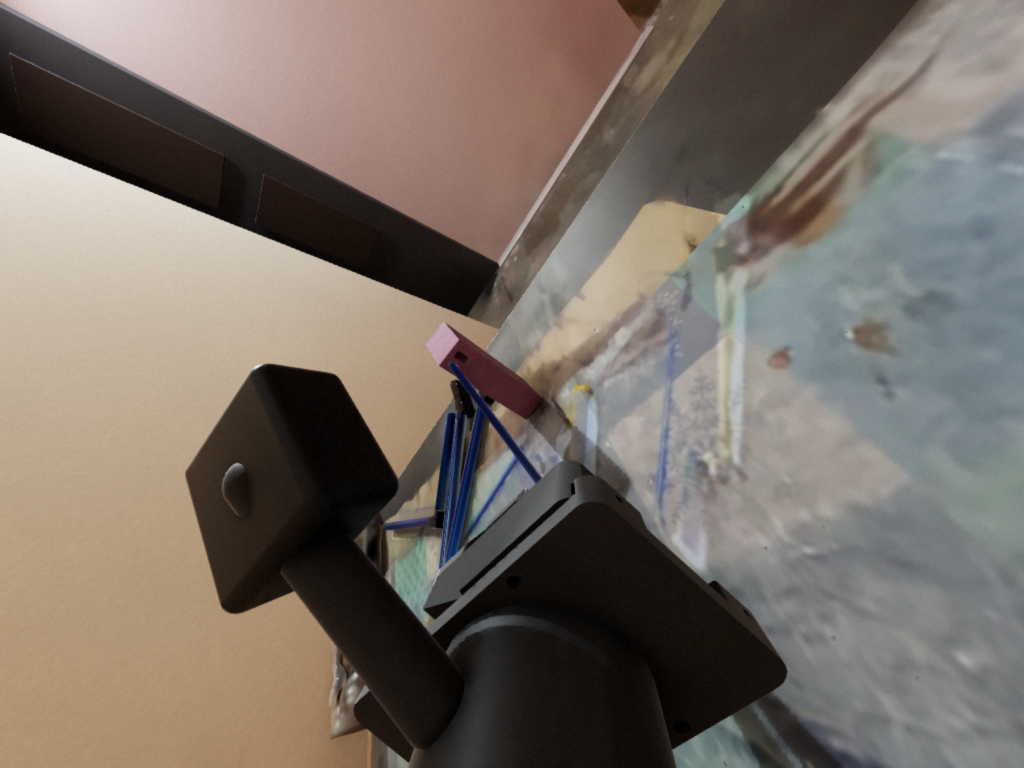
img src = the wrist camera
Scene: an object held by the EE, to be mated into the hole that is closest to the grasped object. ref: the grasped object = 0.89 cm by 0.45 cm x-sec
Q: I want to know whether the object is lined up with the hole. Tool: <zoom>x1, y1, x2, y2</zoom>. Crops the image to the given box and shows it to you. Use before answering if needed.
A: <zoom>400, 310, 500, 410</zoom>
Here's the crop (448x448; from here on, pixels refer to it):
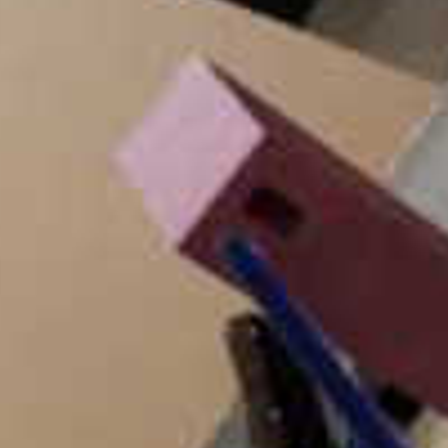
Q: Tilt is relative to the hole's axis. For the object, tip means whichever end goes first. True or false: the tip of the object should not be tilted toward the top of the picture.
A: True
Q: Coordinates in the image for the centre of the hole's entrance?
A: (274, 210)
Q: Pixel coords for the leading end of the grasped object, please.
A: (236, 249)
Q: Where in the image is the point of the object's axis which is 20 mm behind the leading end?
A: (304, 338)
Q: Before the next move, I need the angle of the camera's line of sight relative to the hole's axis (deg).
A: 29 deg
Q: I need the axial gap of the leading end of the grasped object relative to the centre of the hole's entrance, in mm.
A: 14.7 mm
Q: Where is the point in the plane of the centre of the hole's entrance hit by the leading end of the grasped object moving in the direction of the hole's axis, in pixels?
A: (211, 212)
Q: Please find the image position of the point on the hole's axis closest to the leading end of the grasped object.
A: (302, 246)
